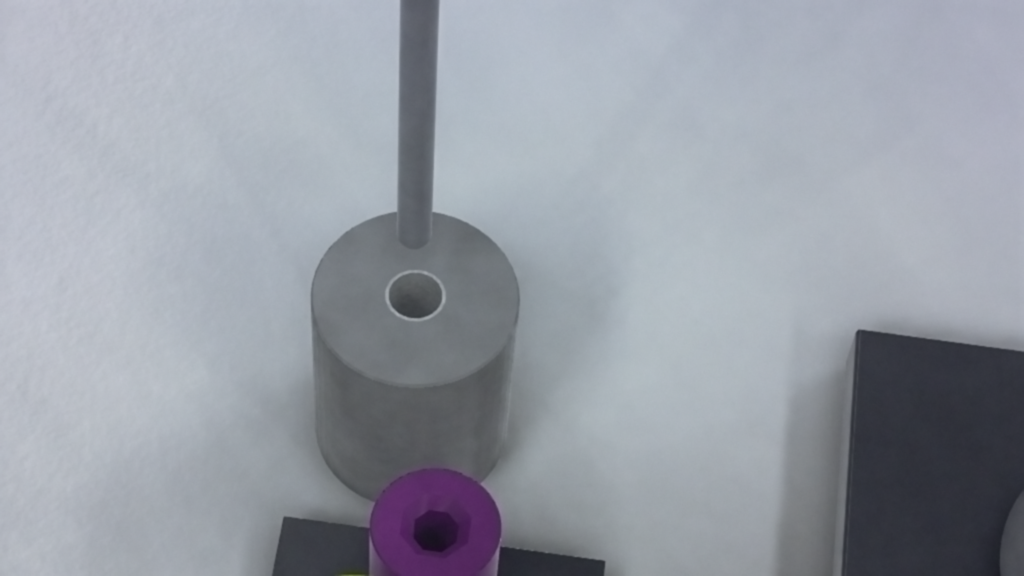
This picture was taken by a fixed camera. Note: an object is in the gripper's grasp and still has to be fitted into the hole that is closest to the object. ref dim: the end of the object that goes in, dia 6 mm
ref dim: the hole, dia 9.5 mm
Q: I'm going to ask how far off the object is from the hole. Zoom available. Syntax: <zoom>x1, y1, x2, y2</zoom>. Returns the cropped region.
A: <zoom>300, 90, 560, 350</zoom>
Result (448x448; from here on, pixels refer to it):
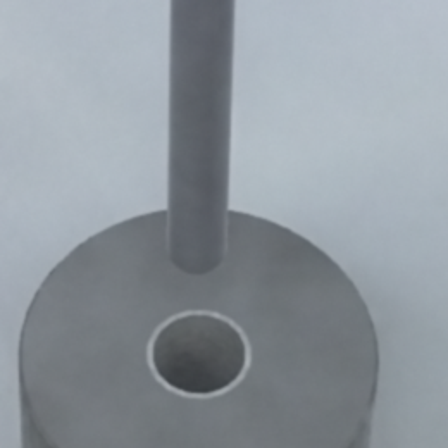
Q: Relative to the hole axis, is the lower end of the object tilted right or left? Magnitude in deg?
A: 0°
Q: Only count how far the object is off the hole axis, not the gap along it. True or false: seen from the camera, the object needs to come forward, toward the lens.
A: True
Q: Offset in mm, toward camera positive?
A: -1 mm
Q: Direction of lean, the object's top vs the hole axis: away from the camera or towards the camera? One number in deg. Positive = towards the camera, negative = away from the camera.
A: -1
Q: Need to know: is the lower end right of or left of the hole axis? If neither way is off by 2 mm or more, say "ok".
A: ok
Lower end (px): [196, 256]
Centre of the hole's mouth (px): [199, 353]
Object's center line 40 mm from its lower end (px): [202, 12]
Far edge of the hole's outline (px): [200, 314]
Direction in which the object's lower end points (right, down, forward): [-0.05, 0.54, 0.84]
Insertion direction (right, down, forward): [-0.05, 0.53, 0.84]
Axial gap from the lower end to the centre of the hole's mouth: 16 mm
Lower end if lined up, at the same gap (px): [201, 268]
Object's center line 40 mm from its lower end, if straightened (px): [203, 16]
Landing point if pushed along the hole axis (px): [193, 341]
